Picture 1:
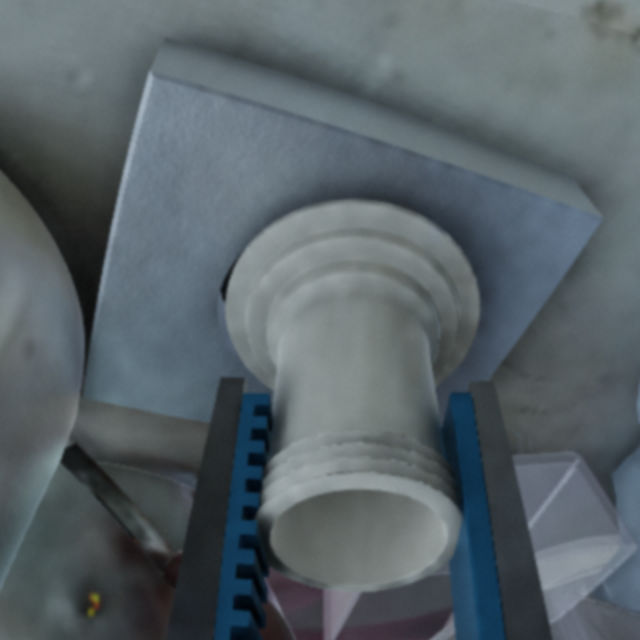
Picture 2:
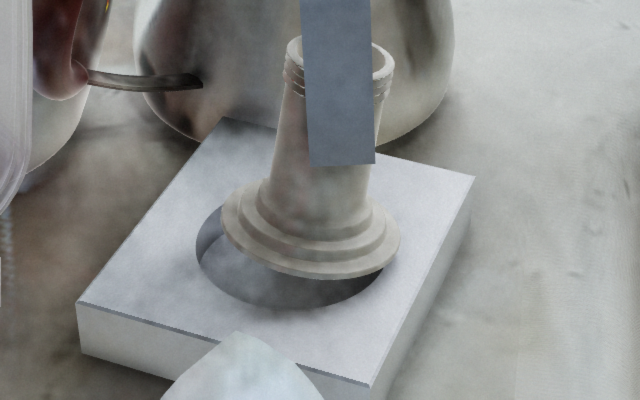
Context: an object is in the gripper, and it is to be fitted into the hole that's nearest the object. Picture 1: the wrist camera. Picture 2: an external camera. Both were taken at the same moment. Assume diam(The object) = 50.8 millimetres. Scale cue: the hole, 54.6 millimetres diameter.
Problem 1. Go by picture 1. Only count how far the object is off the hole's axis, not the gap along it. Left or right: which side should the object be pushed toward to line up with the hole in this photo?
left

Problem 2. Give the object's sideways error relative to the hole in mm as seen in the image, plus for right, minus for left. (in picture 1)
+1.1 mm

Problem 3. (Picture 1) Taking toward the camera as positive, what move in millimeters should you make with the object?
-5.0 mm

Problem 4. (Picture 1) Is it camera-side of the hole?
Yes.

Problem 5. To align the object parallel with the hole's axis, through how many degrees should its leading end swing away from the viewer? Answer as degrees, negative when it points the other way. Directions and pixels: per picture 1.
-9

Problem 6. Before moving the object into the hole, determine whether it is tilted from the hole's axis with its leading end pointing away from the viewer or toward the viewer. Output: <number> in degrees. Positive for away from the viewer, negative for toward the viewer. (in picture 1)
9

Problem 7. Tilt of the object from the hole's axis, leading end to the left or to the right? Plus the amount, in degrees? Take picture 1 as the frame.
right, 6°

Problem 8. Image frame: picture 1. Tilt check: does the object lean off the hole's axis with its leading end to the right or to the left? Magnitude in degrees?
right, 6°

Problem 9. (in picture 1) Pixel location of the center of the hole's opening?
(347, 313)

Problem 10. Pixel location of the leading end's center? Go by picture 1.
(353, 315)

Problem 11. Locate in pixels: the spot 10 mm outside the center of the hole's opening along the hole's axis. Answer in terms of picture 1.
(353, 346)

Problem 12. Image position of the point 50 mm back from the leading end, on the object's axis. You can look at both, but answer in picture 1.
(357, 520)

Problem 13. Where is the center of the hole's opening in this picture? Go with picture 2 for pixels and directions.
(292, 244)

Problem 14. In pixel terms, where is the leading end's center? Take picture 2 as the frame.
(310, 228)

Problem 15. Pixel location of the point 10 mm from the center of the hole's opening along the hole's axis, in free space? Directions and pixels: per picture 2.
(292, 216)

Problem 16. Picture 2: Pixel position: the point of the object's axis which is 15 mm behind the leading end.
(318, 182)

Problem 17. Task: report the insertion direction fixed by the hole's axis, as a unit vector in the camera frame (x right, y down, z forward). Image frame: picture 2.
[-0.01, 0.79, 0.62]

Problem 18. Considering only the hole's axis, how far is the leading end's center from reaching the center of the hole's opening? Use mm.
6.2 mm

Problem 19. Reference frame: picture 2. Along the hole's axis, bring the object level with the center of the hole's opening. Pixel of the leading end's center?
(310, 245)

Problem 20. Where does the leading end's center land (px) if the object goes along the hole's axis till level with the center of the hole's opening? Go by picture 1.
(348, 294)
